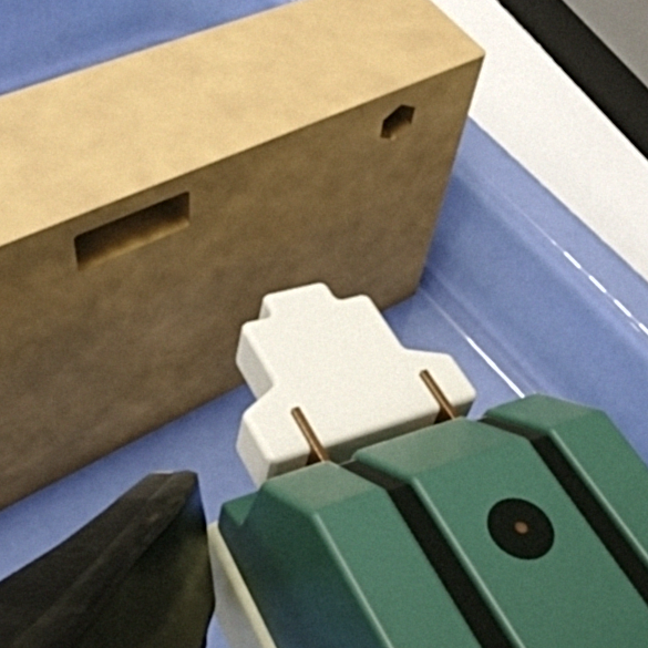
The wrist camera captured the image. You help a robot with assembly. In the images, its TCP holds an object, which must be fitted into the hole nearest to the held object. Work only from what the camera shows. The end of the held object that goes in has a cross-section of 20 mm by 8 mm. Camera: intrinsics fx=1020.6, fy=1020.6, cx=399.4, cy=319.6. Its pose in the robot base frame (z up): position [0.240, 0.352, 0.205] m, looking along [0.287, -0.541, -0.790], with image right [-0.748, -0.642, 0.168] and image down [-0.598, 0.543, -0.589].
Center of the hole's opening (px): [134, 230]
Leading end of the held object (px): [289, 306]
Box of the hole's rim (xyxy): [73, 189, 189, 272]
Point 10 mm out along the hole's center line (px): [165, 271]
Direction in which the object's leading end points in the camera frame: [-0.49, -0.71, 0.51]

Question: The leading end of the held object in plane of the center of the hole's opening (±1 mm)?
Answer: No
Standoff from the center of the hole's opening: 35.2 mm
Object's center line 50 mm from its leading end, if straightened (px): [513, 581]
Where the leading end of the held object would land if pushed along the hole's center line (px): [163, 152]

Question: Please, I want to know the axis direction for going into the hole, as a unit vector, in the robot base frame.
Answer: [0.98, -0.20, 0.00]

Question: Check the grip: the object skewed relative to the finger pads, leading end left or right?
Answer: Left

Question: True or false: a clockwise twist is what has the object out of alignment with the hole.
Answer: True

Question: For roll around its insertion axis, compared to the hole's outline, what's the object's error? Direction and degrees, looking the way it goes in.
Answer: Clockwise 7.8°

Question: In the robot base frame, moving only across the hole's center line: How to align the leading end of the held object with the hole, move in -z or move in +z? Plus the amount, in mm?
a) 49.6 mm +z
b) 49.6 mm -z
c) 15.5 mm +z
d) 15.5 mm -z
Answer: d

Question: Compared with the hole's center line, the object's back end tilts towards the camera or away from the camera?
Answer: Towards

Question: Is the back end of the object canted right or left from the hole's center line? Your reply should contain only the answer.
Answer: Left

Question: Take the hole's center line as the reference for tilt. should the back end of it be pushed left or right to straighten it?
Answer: right

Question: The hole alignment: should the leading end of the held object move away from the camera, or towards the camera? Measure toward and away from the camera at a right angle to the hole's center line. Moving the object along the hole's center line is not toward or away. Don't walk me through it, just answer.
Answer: Away

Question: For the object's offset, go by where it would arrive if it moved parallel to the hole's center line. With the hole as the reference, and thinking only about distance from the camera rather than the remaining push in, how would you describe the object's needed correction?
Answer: Further from the camera

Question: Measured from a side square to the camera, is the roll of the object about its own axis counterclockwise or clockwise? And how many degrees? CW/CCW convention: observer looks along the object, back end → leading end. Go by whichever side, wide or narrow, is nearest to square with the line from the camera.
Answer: Clockwise, 30.1 degrees

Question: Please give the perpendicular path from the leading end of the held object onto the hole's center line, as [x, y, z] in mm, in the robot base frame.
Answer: [1.1, 5.7, -15.5]
